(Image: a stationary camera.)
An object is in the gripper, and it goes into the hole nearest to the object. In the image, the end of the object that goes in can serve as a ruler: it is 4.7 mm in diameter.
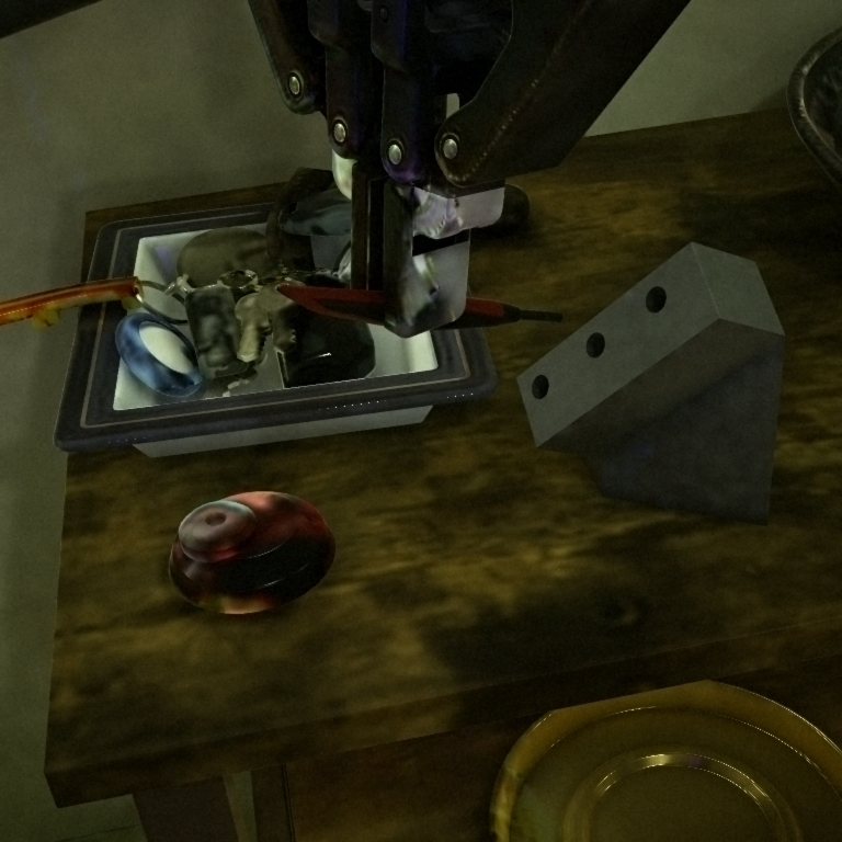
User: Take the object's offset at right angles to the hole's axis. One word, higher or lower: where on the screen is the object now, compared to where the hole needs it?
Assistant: higher
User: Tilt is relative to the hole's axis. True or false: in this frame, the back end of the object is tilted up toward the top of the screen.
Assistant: False
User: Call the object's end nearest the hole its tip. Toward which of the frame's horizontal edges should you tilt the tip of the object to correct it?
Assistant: Toward the bottom edge
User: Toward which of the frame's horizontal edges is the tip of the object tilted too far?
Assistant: Toward the top edge
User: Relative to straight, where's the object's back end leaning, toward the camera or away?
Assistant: It's leaning toward the camera.
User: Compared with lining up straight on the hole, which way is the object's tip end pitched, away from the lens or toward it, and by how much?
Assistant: Away from the lens, 4°
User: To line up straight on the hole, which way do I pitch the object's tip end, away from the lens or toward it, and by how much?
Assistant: Toward the lens, 4°
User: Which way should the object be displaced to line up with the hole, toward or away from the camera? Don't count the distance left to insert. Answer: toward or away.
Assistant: away
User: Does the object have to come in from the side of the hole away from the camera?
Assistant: No
